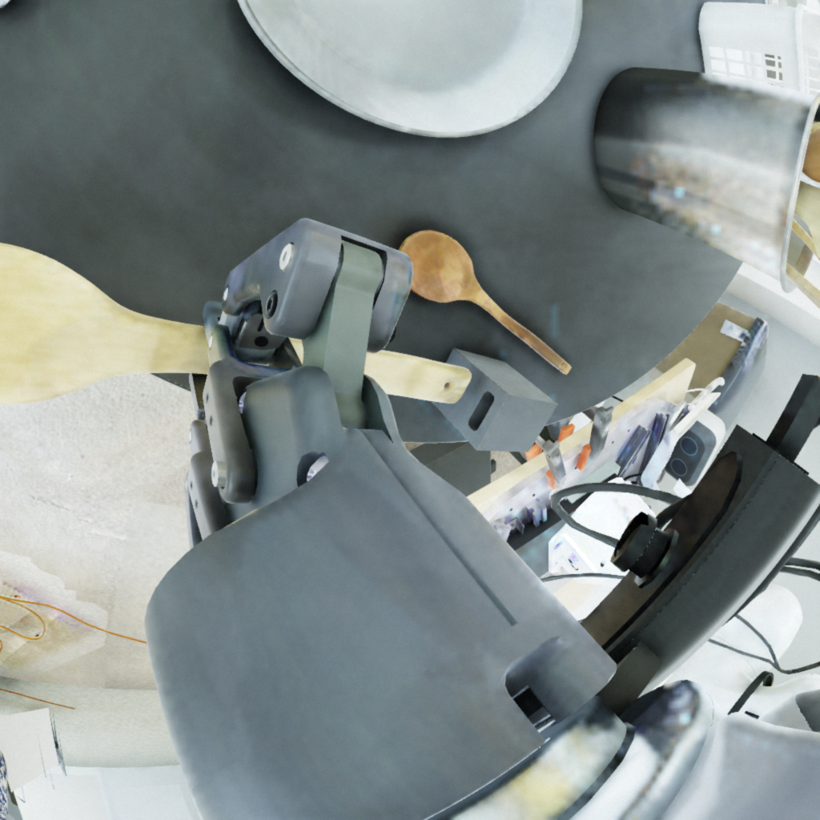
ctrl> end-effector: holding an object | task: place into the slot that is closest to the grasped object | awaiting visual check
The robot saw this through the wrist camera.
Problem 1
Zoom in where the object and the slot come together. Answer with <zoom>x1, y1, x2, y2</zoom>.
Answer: <zoom>340, 290, 530, 480</zoom>
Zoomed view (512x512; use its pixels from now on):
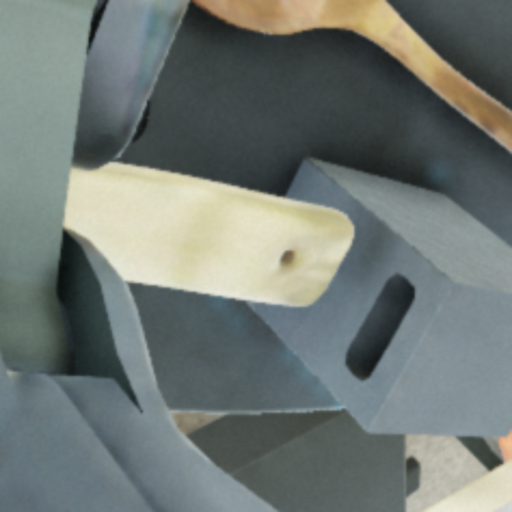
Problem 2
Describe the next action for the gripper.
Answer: Tilt the object's rear end 5.4° farther from the camera, pivoting on its leading end. Move the object 14 mm down in the image and 4 mm closer to the camera. Then slide it straight in.
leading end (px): (332, 261)
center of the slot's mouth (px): (379, 327)
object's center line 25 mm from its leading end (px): (259, 250)
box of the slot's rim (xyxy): [346, 273, 414, 380]
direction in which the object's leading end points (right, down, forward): [0.73, 0.05, 0.68]
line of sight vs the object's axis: 40.1°
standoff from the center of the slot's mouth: 15 mm
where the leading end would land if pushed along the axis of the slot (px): (376, 269)
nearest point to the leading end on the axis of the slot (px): (335, 321)
